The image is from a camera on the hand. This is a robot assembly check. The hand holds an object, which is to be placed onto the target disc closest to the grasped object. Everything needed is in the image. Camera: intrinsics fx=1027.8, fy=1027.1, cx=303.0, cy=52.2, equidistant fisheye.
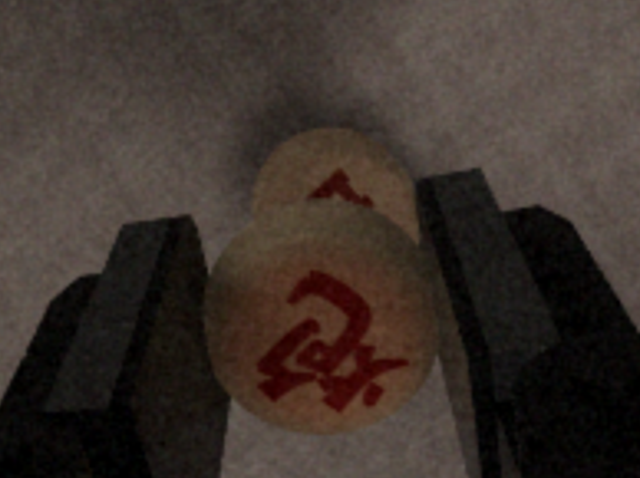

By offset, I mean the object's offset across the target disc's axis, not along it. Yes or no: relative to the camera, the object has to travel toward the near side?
No
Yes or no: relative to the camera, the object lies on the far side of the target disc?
No
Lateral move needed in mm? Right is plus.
2.2 mm
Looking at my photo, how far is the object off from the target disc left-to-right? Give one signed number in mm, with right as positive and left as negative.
-2.2 mm
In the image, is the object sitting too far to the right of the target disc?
No
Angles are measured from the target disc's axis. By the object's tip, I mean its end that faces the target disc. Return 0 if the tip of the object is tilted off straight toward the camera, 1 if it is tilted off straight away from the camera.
0
